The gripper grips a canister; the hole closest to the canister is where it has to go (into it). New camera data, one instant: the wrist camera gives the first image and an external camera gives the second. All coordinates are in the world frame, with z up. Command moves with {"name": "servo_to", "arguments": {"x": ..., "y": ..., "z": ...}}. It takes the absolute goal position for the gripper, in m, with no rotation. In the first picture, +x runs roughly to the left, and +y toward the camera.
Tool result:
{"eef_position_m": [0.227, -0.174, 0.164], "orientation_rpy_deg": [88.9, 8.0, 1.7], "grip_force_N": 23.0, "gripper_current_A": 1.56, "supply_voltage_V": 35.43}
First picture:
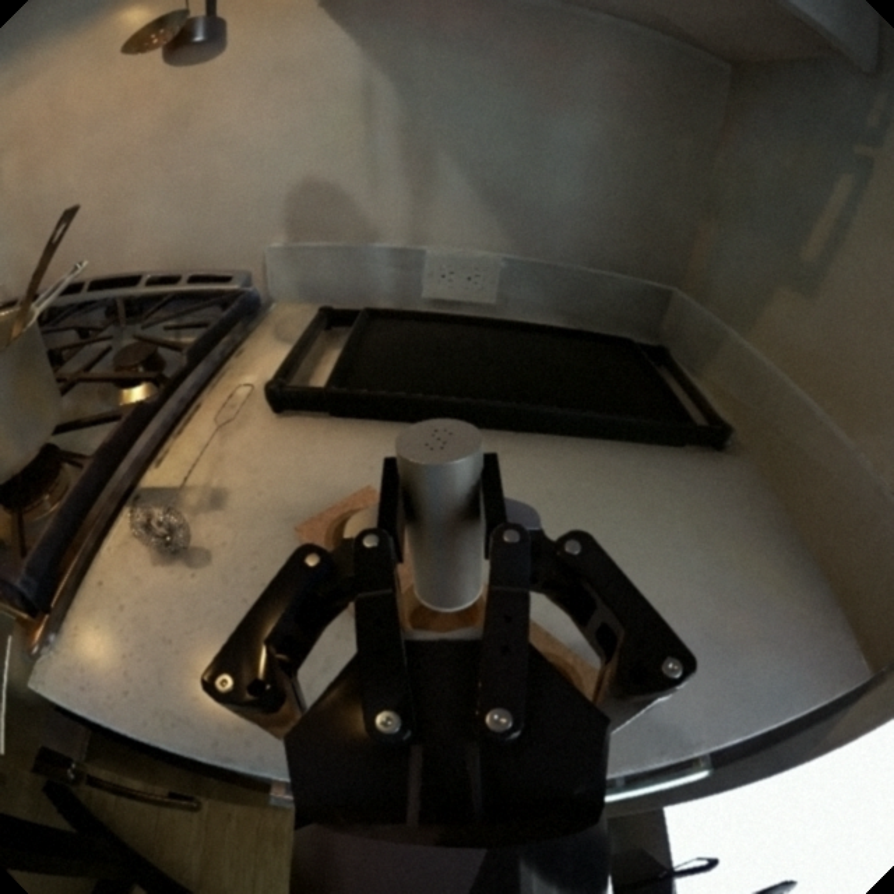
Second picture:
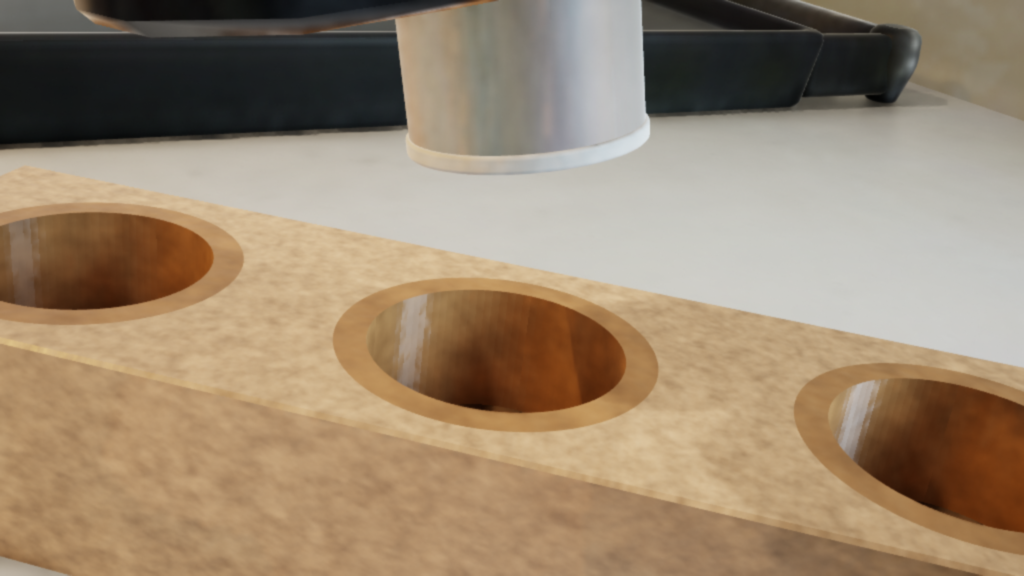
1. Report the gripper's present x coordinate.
0.227 m

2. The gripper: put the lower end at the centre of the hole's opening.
{"name": "servo_to", "arguments": {"x": 0.227, "y": -0.176, "z": 0.132}}
